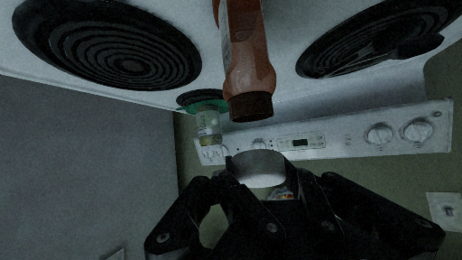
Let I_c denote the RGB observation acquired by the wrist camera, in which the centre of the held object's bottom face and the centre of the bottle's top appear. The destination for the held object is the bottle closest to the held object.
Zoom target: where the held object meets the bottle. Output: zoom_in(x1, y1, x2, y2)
zoom_in(180, 110, 310, 240)
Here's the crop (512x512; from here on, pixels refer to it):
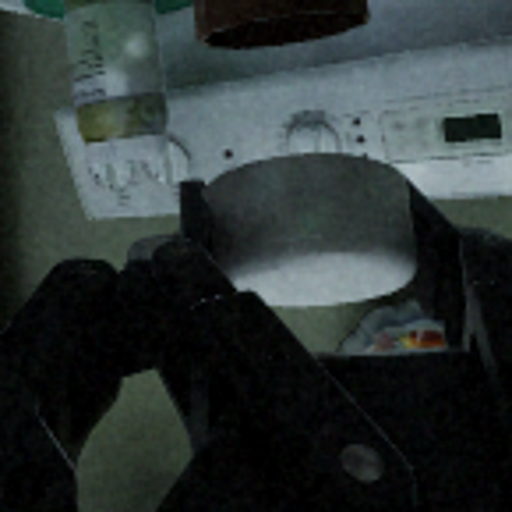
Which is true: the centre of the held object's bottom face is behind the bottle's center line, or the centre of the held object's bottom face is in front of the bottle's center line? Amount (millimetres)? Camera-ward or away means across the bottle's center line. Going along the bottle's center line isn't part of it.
Hard to tell from this view: somewhere between 12 mm in front and 12 mm behind. I'd look again from closer, or from another side.
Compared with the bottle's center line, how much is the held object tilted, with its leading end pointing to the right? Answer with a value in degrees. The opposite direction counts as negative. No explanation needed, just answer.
0.3
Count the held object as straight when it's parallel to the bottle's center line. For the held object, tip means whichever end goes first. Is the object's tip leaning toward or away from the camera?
It's leaning away from the camera.
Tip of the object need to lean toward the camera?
Yes
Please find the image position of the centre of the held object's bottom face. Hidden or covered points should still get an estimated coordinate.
(301, 194)
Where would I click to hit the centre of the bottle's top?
(283, 32)
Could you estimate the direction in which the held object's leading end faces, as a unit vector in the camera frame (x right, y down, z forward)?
[-0.02, -0.84, 0.53]
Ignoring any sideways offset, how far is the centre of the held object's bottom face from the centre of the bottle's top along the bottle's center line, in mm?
44 mm
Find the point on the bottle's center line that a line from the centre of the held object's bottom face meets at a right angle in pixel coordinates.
(303, 194)
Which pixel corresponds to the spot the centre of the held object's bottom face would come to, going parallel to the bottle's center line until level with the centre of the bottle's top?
(281, 33)
